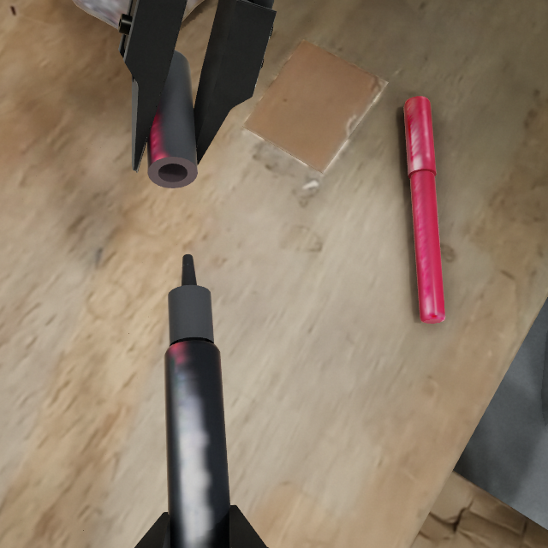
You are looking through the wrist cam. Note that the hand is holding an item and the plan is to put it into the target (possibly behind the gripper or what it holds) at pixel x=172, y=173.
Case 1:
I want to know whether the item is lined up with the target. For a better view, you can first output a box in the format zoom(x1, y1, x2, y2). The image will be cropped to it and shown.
zoom(80, 90, 350, 360)
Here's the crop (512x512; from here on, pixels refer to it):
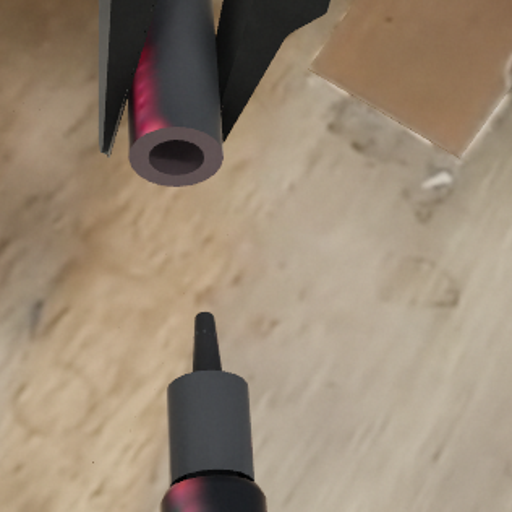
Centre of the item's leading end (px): (204, 315)
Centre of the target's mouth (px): (176, 157)
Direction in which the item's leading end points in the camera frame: [-0.11, -0.87, 0.48]
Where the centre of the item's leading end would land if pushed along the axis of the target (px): (195, 143)
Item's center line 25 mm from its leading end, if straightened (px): (212, 469)

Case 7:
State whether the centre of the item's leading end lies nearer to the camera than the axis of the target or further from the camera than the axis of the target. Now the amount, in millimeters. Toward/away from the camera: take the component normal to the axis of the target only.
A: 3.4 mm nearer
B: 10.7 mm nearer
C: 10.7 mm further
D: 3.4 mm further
A

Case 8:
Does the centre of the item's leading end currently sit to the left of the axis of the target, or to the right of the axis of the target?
Right

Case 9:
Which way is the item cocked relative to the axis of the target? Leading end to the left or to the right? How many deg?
0 deg
